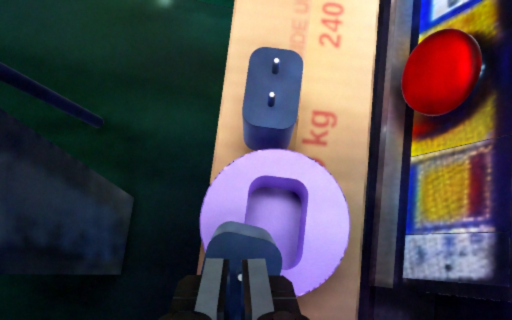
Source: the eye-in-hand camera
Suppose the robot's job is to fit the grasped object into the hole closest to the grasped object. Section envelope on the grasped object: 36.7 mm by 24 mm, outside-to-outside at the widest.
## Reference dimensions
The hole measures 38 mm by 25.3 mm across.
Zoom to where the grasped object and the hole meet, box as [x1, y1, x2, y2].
[120, 40, 400, 320]
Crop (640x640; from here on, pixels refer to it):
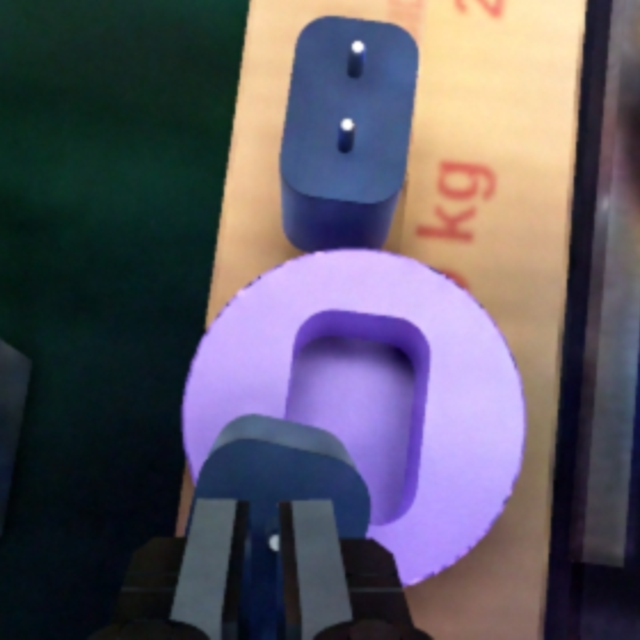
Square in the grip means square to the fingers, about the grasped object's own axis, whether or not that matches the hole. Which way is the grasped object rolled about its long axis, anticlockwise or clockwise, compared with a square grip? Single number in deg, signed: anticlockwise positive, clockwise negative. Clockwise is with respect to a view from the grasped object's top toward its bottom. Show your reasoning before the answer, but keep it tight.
Across its bottom, its midline runs from (199, 508) to (334, 539)
Square in the fingers, that would run from (197, 524) to (336, 524)
So it's rolled about 13° clockwise
So: -13
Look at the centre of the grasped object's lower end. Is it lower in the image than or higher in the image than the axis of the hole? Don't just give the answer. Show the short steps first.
Bottom at (266, 524), hole at (354, 415)
Gap along the axis ≈ 5.7 mm
Pushed straight in, it lands at (267, 524)
Its miss has a component of 109.1 px toward the bottom of the picture
Scale that way ≈ 5.63 px/mm
Offset = 109.1 / 5.63 = 19.4 mm
So: lower
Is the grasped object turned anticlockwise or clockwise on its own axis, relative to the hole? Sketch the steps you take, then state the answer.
Across its bottom, its midline runs from (199, 508) to (334, 539)
Matched to the hole, that would run from (198, 515) to (335, 532)
So it's rolled about 6° clockwise
So: clockwise
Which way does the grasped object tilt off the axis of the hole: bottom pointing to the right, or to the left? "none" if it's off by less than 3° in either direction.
none
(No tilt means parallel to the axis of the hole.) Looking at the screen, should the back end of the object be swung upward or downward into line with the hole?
upward
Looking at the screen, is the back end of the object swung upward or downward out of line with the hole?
downward
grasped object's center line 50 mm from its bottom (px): (264, 585)
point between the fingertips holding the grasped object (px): (263, 595)
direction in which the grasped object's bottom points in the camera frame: [-0.03, 0.04, 1.00]
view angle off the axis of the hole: 6°
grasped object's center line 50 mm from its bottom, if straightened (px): (258, 520)
